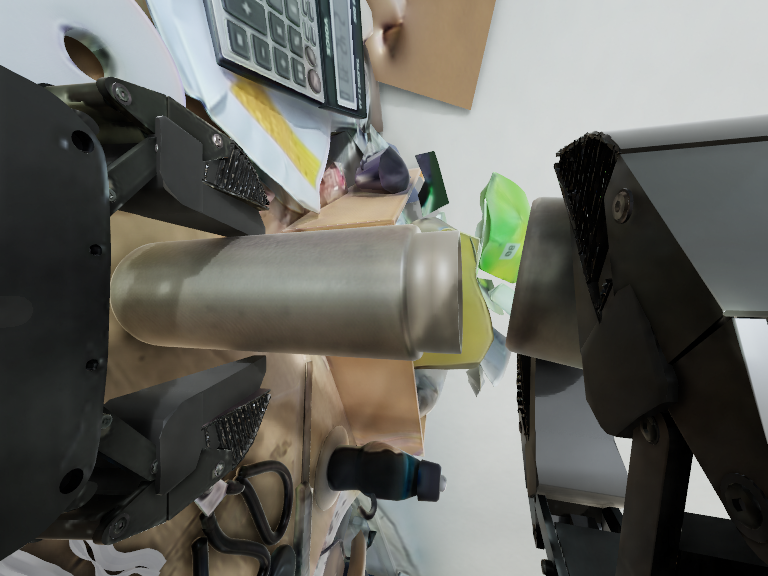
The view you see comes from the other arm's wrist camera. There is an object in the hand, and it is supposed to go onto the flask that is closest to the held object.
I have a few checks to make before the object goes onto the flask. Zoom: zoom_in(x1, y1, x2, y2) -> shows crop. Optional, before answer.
zoom_in(350, 110, 640, 400)
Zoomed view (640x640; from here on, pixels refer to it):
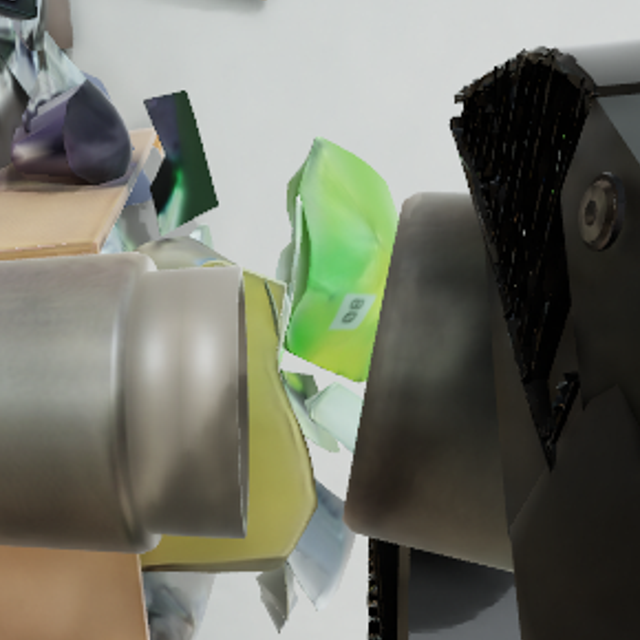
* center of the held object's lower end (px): (372, 364)
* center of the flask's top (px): (244, 404)
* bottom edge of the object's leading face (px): (342, 525)
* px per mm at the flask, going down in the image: 5.0
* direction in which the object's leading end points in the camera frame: [-0.90, -0.17, 0.41]
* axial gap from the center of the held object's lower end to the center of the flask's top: 23.3 mm
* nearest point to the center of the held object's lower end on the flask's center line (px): (372, 402)
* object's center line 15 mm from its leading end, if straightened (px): (464, 362)
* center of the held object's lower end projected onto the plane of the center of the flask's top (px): (243, 368)
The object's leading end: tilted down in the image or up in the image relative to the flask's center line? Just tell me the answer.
up
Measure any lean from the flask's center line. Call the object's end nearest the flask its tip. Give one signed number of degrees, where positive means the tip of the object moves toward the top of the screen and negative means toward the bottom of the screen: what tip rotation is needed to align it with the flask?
-10.7
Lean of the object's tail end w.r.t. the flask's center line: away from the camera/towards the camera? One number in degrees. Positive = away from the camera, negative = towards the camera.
-8.2
